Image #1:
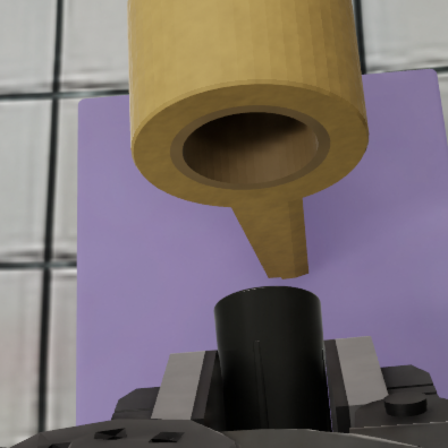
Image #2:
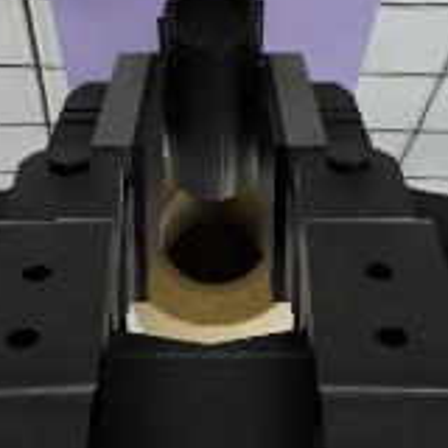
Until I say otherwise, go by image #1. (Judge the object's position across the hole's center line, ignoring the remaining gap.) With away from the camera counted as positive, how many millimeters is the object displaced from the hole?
3 mm
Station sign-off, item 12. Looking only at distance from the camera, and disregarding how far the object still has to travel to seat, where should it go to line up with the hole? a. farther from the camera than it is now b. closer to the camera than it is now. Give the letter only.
b
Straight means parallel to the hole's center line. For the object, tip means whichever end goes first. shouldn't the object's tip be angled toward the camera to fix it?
no
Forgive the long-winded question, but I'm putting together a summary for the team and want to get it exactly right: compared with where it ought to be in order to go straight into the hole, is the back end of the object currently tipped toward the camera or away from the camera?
Away
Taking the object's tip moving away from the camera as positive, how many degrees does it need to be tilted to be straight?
5.0°
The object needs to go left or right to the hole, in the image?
Left
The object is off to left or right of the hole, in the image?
Right
